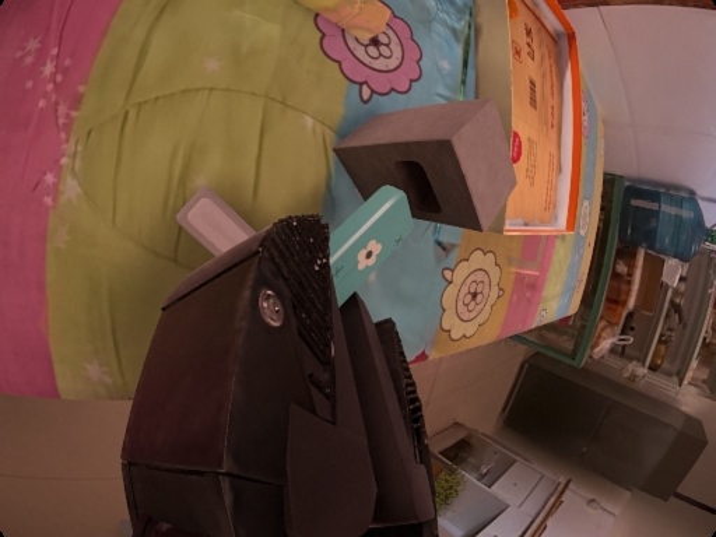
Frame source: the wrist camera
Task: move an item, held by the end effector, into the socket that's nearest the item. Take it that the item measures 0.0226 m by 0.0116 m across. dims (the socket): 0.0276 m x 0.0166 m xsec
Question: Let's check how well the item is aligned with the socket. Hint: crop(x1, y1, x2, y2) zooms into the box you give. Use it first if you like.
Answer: crop(280, 120, 480, 320)
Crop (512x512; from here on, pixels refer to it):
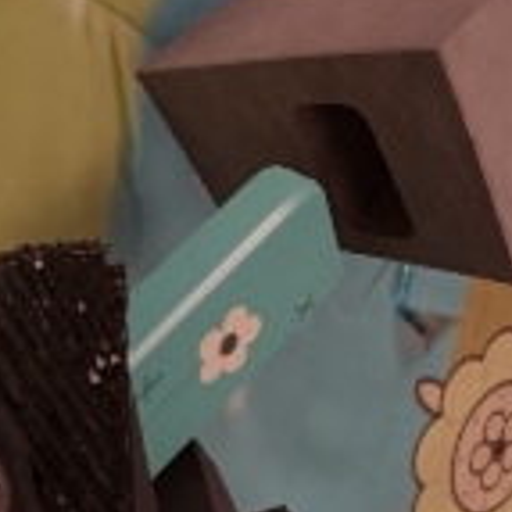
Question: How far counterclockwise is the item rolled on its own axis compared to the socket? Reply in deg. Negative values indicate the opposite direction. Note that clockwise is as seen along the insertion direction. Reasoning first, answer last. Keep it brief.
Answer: Across its leading end, its midline runs from (287, 206) to (338, 229)
Matched to the socket, that would run from (290, 213) to (335, 222)
So it's rolled about 16° clockwise
=> -16
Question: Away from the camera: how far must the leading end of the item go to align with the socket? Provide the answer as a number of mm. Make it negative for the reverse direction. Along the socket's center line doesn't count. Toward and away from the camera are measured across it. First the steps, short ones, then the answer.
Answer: Leading end at (312, 217), socket at (354, 172)
Gap along the axis ≈ 11.8 mm
Pushed straight in, it lands at (354, 173)
Its miss has a component of 0.7 px away from the camera
Scale that way ≈ 3.36 px/mm
Offset = 0.7 / 3.36 = 0.2 mm
=> -0.2
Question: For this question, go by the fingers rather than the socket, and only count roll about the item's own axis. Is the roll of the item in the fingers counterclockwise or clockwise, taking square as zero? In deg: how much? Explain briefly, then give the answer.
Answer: Across its leading end, its midline runs from (287, 206) to (338, 229)
Square in the fingers, that would run from (289, 211) to (336, 224)
So it's rolled about 12° clockwise
=> 12° clockwise
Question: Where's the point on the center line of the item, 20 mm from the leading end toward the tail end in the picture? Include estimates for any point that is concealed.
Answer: (228, 301)
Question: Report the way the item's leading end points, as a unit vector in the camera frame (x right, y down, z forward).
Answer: [0.68, -0.70, 0.23]
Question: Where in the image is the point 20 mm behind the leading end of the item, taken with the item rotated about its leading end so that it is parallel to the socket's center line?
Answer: (232, 302)
